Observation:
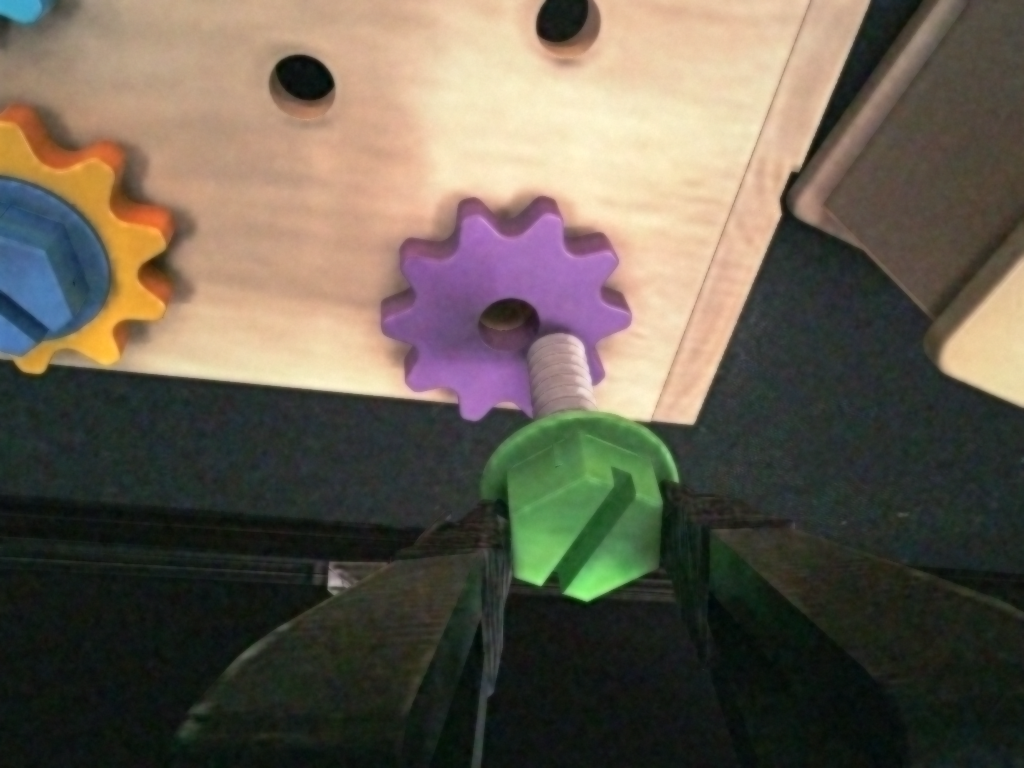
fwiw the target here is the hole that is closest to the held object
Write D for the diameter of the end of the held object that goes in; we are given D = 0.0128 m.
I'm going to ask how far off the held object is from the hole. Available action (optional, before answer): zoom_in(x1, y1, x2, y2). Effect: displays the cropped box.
zoom_in(440, 250, 680, 490)
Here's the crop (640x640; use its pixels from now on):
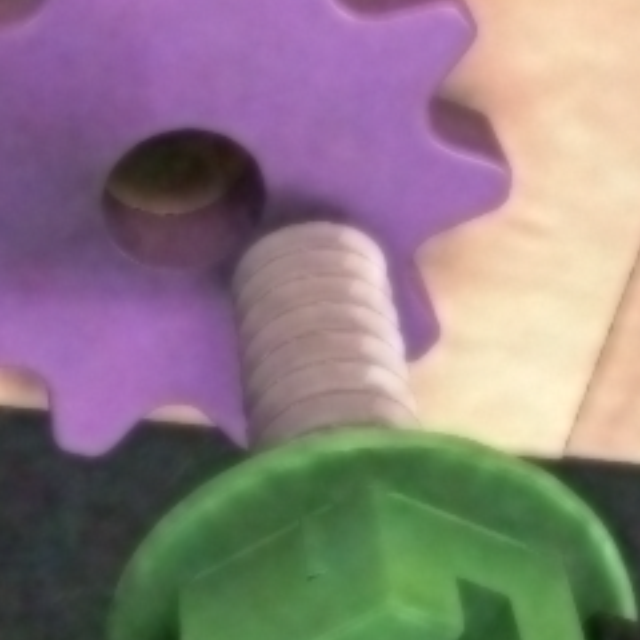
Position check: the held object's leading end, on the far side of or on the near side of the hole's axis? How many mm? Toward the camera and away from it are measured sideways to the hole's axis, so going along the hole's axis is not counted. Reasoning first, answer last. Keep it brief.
Leading end at (316, 271), hole at (183, 201)
Gap along the axis ≈ 2.4 mm
Pushed straight in, it lands at (311, 255)
Its miss has a component of 84.8 px to the far side
Scale that way ≈ 10.26 px/mm
Offset = 84.8 / 10.26 = 8.3 mm
=> Far side, 8.3 mm
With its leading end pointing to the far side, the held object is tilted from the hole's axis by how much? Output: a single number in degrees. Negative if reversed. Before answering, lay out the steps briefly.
If it were straight, the held object would be seen about 35° from end-on
It's seen about 31° from end-on
Its back end leans 35 - 31 = 4° to the near side, so its leading end points to the far side
=> 4
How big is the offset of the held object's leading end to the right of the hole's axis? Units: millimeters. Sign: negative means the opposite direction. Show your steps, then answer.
Leading end at (316, 271), hole at (183, 201)
Gap along the axis ≈ 2.4 mm
Pushed straight in, it lands at (311, 255)
Its miss has a component of 109.4 px right
Scale that way ≈ 12.32 px/mm
Offset = 109.4 / 12.32 = 8.9 mm
=> 8.9
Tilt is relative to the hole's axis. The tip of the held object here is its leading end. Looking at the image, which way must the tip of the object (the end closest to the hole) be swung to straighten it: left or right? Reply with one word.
left
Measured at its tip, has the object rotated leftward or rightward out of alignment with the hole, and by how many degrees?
Rightward, 4°
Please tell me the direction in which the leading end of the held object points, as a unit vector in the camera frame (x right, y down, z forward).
[-0.04, -0.55, 0.84]
